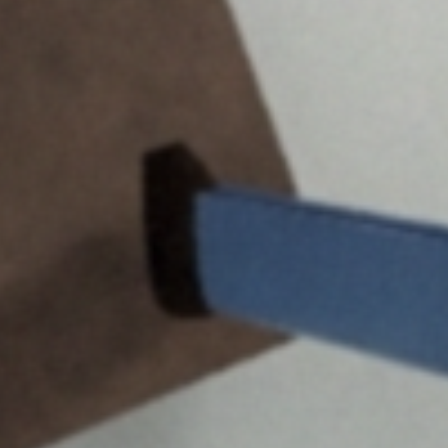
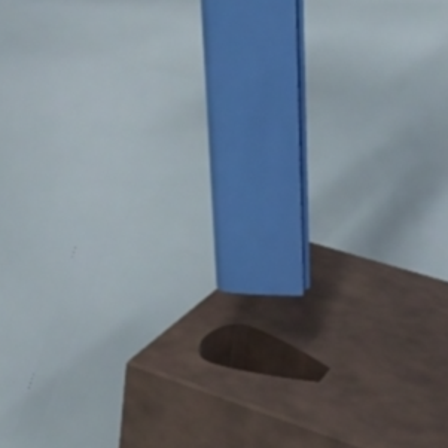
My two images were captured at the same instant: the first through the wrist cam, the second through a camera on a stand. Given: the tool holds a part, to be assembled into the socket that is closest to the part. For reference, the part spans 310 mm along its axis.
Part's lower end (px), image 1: [226, 249]
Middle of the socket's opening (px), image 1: [193, 230]
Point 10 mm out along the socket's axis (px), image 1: [228, 227]
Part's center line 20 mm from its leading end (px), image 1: [325, 273]
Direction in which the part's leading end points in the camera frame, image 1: [-0.55, -0.17, 0.82]
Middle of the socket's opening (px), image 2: [264, 354]
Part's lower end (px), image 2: [262, 284]
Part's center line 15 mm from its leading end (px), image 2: [258, 179]
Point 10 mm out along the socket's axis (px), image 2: [273, 289]
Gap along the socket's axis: 9.7 mm
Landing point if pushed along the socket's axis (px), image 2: [253, 347]
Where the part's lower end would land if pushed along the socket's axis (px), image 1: [192, 251]

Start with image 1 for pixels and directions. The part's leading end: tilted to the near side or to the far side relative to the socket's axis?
Near side

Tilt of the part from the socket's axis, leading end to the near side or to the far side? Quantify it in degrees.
5 deg to the near side

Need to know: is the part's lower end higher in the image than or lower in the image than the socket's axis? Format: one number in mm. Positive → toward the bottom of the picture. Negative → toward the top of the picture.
2.2

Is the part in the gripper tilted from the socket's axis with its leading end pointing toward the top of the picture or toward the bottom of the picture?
Up

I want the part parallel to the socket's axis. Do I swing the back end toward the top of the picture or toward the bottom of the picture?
Up
